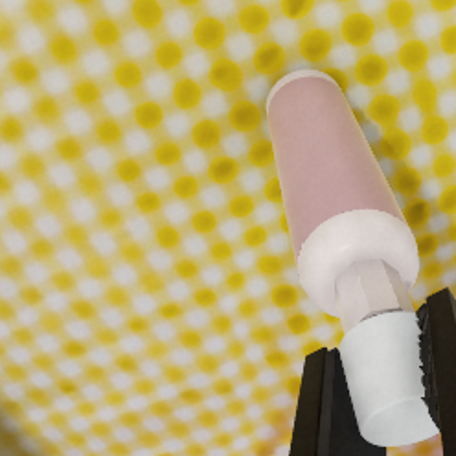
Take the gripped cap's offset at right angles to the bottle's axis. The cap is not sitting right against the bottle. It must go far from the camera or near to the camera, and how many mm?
Far from the camera, by 2.5 mm.
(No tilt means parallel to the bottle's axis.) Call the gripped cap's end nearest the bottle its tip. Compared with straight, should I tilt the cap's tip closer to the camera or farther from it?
Farther from the camera.
